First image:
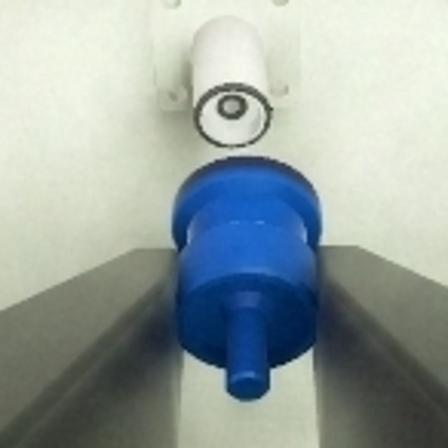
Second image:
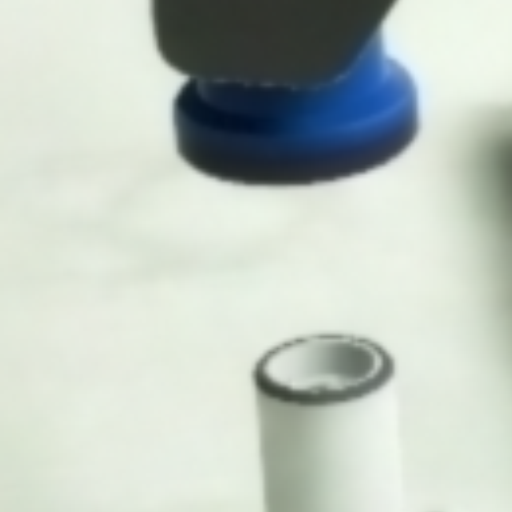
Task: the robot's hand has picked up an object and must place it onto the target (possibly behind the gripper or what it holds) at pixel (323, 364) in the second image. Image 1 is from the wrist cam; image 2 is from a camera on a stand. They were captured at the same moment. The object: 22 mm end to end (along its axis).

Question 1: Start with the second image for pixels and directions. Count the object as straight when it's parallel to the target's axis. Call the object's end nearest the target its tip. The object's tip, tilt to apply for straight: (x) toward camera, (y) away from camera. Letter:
y
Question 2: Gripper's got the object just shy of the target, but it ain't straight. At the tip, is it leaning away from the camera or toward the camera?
Toward
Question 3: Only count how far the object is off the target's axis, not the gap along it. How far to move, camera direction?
0.6 mm away from the camera.
